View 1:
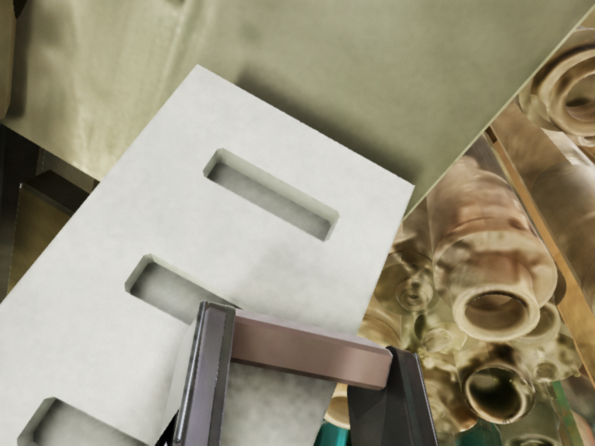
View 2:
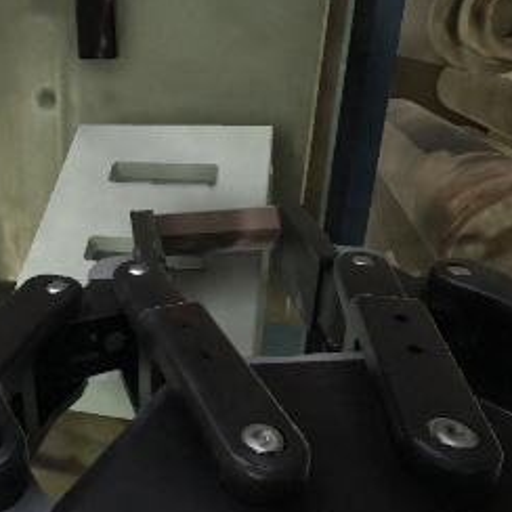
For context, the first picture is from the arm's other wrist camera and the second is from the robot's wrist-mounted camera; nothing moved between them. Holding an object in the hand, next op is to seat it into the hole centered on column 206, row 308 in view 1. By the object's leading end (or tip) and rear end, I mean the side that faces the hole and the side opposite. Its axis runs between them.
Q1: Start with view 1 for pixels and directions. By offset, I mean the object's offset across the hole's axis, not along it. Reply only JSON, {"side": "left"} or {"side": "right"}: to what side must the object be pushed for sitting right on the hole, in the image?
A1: {"side": "left"}
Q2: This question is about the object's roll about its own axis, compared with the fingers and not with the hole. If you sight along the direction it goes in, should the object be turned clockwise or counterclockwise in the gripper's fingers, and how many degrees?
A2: Clockwise, 1.7 degrees
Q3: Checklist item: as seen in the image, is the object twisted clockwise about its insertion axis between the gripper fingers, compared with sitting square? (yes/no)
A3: No
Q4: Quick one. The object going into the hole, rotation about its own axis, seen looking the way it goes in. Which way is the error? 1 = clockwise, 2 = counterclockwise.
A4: 2
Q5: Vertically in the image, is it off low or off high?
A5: Low
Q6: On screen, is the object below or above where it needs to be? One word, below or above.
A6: below
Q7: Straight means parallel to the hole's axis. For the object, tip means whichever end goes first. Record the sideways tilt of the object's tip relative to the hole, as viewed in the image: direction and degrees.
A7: Left, 4.7°
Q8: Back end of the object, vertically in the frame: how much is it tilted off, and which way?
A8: 17.2°, down
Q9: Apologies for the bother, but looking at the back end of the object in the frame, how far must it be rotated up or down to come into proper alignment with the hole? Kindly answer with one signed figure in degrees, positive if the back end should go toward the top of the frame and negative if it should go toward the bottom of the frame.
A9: +17.2°
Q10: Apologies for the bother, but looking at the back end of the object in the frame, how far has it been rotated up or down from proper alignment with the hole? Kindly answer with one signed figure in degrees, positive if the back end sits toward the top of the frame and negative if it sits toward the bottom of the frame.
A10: -17.2°
